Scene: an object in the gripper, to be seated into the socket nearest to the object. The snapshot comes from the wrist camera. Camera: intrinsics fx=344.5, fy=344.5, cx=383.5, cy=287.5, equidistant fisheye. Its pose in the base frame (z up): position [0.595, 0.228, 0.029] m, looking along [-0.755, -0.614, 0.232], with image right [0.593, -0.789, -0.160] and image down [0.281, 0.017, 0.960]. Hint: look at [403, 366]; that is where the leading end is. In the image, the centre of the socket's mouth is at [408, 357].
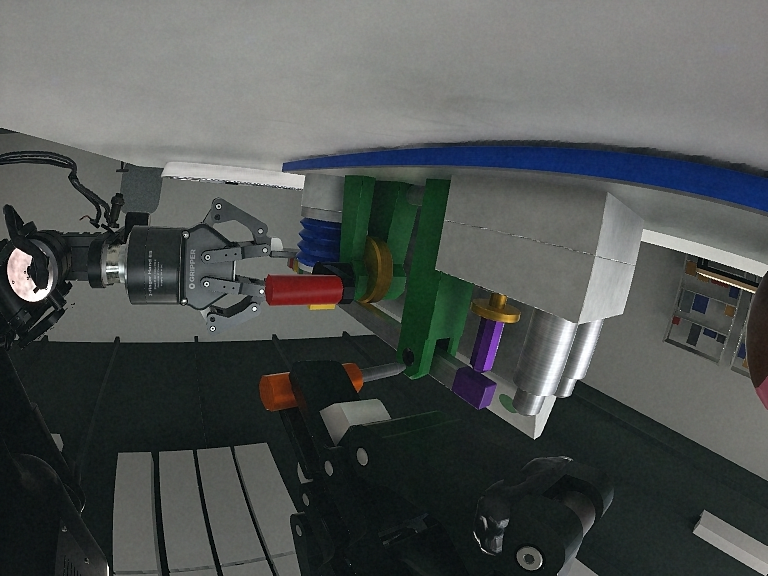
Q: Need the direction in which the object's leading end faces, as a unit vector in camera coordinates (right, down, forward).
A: [0.71, 0.01, 0.70]

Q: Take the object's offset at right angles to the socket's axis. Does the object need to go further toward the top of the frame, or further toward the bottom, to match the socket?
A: Further toward the top

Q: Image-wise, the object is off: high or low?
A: Low

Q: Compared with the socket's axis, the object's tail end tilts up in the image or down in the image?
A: down

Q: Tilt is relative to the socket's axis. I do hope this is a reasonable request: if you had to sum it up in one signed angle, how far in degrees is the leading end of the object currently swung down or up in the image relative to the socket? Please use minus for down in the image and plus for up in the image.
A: +2°

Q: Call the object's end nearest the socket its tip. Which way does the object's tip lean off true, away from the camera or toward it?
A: Away

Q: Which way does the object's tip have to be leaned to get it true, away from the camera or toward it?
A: Toward

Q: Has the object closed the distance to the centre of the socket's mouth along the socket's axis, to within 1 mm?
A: no

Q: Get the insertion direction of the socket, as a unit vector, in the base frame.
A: [0.05, -1.00, 0.00]

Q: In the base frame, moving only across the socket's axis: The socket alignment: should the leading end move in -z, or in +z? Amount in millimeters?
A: +z, 1.8 mm

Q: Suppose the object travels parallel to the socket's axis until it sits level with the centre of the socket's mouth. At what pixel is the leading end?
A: [422, 363]

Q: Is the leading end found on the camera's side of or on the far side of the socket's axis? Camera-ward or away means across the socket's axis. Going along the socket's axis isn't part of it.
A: camera's side

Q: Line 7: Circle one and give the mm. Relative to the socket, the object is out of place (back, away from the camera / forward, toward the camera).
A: Forward, toward the camera, 10.9 mm
